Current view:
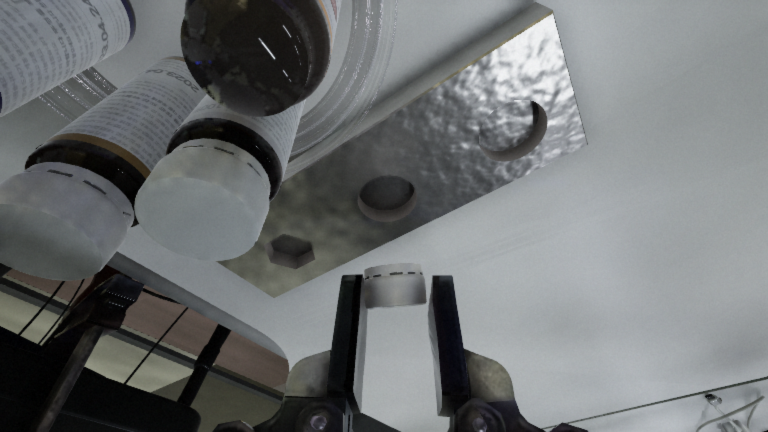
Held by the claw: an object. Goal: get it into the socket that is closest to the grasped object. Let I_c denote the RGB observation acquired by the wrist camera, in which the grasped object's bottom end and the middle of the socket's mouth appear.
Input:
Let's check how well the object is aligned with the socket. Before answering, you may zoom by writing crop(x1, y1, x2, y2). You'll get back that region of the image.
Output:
crop(300, 160, 510, 370)
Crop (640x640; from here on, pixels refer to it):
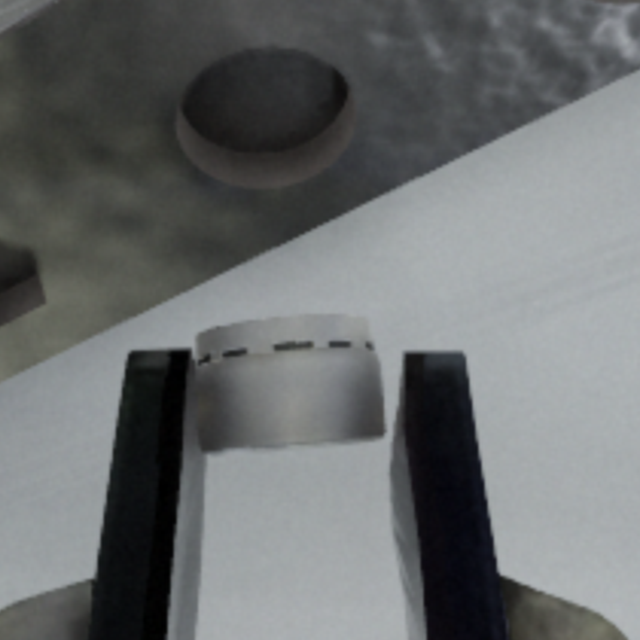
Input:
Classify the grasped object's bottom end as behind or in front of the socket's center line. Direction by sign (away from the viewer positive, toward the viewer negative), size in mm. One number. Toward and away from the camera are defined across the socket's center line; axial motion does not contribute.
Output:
+2.2
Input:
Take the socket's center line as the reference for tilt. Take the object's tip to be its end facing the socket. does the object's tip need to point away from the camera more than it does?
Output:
yes
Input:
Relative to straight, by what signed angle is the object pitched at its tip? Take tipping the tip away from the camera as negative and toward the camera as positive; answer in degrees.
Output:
+32°
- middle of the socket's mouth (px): [266, 122]
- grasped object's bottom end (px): [282, 329]
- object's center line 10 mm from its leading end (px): [290, 415]
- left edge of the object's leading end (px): [194, 337]
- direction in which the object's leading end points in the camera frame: [-0.09, -0.95, 0.29]
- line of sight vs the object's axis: 82 deg
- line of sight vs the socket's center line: 39 deg
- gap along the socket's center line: 36.1 mm
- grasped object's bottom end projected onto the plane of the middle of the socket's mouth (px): [263, 134]
